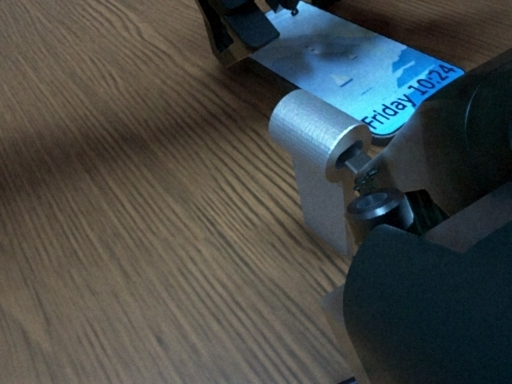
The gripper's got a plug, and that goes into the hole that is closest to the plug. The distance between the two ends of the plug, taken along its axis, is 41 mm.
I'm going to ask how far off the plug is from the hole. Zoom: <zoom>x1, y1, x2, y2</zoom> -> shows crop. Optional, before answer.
<zoom>280, 100, 380, 200</zoom>
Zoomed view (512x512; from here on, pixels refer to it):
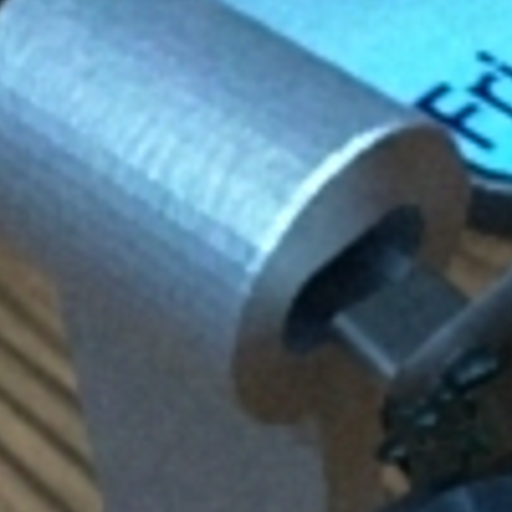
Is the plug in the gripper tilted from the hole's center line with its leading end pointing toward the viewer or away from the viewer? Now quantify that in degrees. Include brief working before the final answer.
If it were straight, the plug would be seen about 63° from end-on
It's seen about 56° from end-on
Its rear end leans 63 - 56 = 7° toward the viewer, so its leading end points away from the viewer
=> Away, 7°
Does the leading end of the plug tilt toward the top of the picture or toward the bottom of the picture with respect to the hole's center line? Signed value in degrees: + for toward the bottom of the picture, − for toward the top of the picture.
-8
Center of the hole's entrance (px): (353, 280)
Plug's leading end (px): (381, 302)
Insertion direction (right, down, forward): [-0.62, -0.53, 0.58]
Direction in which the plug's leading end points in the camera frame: [-0.47, -0.62, 0.63]
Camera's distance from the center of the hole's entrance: 14.2 cm
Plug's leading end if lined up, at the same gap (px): (384, 299)
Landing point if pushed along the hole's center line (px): (350, 282)
